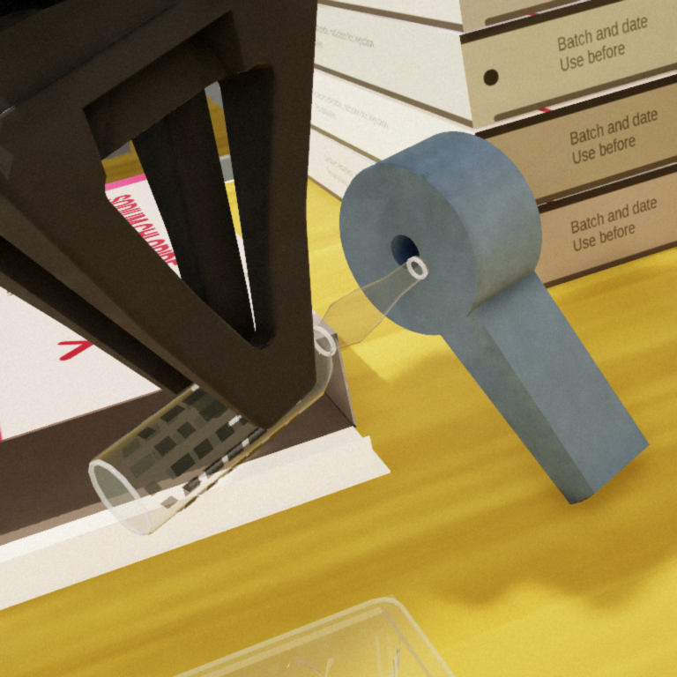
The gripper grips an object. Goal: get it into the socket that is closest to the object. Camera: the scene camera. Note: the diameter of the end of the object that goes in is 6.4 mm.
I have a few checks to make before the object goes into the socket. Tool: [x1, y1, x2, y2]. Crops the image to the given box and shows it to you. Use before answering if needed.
[340, 170, 530, 360]
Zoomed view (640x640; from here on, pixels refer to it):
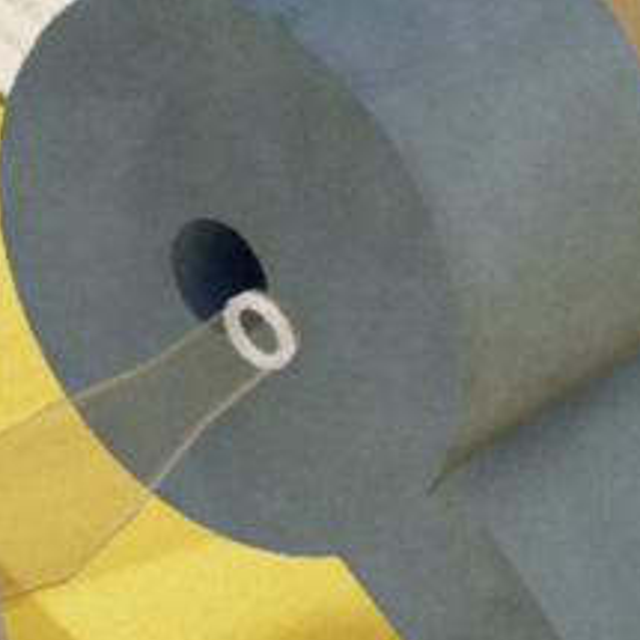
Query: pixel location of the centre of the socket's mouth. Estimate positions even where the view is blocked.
[219, 277]
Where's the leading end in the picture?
[289, 307]
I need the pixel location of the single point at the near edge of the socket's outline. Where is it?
[256, 255]
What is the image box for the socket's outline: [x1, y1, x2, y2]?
[171, 218, 267, 336]
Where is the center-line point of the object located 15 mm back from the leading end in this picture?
[132, 429]
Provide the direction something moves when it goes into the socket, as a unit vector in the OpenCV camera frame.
[0.69, -0.41, 0.60]
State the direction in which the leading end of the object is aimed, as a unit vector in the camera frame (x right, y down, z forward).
[0.67, -0.52, 0.52]
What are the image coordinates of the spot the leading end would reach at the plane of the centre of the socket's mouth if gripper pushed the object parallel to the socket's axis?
[324, 287]
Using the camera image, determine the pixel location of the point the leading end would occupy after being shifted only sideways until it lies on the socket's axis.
[184, 297]
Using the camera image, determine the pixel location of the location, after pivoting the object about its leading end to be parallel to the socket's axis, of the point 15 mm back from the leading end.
[129, 401]
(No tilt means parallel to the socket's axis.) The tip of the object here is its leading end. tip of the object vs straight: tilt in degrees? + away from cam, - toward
-5°
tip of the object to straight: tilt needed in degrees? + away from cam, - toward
+5°
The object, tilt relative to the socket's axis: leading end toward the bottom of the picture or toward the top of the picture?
up
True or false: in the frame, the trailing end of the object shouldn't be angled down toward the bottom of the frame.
True
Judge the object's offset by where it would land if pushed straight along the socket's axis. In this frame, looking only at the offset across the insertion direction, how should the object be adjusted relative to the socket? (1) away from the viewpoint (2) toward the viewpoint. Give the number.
1
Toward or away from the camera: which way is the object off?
Toward the camera
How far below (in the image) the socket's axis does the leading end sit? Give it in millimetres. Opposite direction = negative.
3.8
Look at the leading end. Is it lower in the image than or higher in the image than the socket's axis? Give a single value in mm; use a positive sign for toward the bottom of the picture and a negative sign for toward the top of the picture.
3.8
